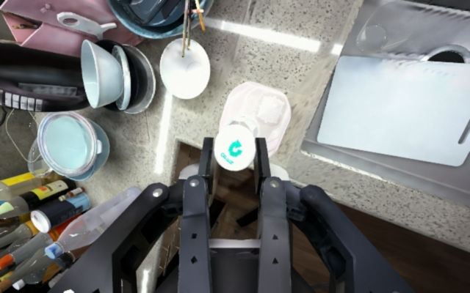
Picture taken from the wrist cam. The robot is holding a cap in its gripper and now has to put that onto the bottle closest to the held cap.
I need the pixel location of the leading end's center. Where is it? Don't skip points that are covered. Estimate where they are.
[235, 144]

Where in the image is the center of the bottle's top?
[238, 134]

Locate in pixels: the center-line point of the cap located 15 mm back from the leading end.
[235, 148]

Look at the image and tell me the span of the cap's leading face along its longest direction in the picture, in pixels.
39

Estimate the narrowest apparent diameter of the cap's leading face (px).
38

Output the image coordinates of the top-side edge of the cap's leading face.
[235, 124]

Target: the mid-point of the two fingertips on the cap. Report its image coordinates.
[234, 146]

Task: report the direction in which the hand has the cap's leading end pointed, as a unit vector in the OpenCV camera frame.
[-0.01, -0.24, 0.97]

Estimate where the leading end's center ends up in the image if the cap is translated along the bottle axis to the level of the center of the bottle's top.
[237, 142]

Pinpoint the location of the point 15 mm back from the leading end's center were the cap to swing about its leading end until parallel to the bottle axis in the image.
[229, 149]

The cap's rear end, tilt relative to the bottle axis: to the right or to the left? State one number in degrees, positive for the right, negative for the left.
17

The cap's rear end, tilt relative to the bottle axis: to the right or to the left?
right

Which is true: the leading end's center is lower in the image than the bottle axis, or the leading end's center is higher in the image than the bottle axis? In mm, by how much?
6.7 mm lower

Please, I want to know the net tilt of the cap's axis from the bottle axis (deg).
17
